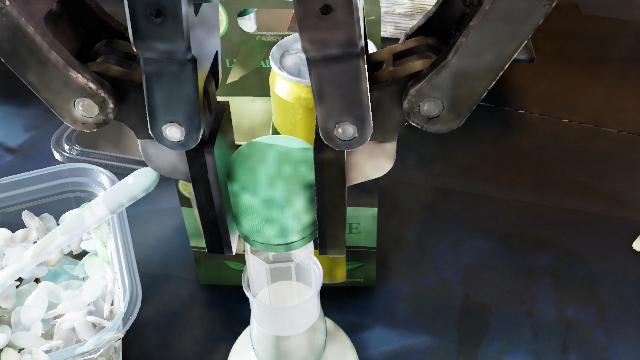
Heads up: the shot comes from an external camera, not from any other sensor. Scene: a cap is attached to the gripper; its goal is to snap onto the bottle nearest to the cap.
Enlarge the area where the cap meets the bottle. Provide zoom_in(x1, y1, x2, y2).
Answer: zoom_in(190, 100, 370, 280)
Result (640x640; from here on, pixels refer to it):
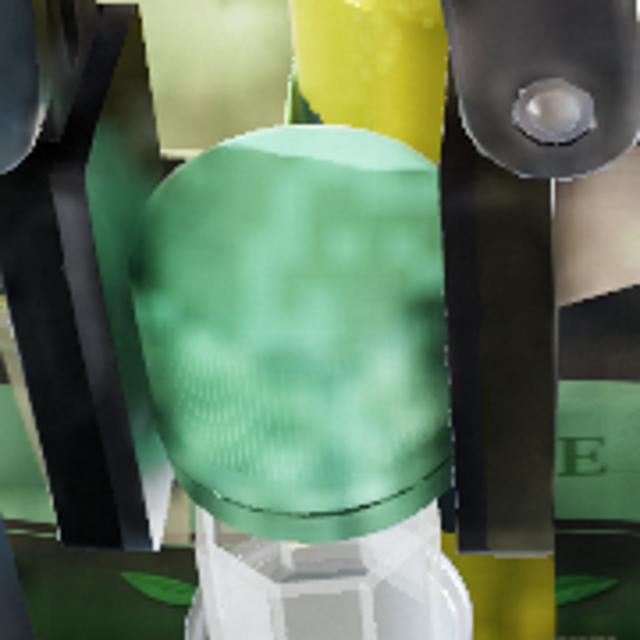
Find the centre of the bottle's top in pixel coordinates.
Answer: (316, 503)
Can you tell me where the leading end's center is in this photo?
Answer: (322, 422)
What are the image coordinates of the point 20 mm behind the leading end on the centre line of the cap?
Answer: (299, 237)
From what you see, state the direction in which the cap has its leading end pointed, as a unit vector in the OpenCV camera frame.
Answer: [0.04, 0.72, 0.69]
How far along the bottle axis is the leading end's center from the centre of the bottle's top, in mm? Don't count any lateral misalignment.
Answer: 6.1 mm
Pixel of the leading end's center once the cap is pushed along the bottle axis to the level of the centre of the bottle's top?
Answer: (328, 476)
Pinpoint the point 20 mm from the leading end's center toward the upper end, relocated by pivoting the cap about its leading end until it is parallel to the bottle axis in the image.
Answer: (302, 226)
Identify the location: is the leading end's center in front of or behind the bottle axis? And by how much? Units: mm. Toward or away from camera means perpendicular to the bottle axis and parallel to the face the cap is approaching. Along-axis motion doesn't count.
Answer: behind, 2.8 mm
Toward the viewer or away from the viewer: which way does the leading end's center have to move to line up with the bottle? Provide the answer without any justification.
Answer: toward
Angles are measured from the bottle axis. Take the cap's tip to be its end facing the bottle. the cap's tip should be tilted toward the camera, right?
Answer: yes
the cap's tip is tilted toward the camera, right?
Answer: no
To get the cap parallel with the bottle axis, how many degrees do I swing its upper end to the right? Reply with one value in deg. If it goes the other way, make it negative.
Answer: +1
